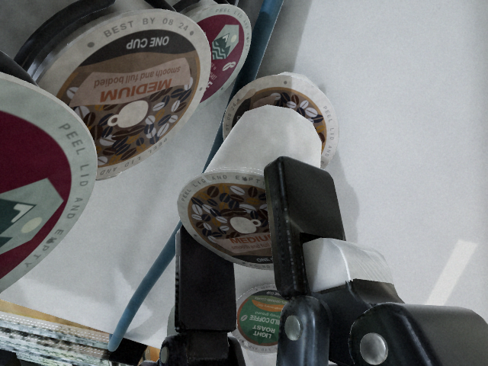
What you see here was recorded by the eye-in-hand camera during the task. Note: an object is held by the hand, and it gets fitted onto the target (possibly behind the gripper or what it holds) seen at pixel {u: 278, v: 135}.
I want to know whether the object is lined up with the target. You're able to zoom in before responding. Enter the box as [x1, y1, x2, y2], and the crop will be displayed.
[130, 0, 410, 280]
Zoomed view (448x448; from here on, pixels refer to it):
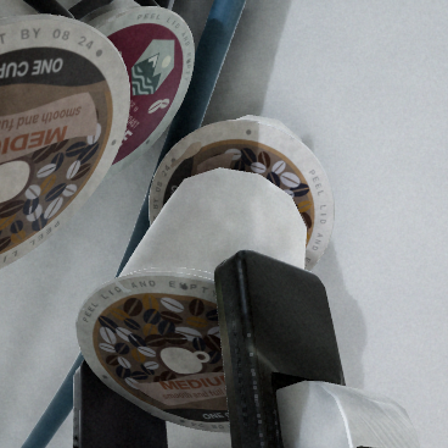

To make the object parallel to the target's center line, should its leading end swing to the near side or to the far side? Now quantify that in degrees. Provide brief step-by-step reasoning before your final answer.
If it were straight, the object would be seen about 22° from end-on
It's seen about 41° from end-on
Its back end leans 41 - 22 = 19° to the far side, so its leading end points to the near side
Answer: Far side, 19°
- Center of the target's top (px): (238, 216)
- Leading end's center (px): (234, 227)
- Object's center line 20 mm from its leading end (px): (216, 281)
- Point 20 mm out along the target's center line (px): (228, 244)
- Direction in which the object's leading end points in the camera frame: [0.26, -0.70, 0.67]
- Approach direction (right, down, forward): [0.19, -0.45, 0.87]
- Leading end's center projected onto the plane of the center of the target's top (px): (237, 216)
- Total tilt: 19°
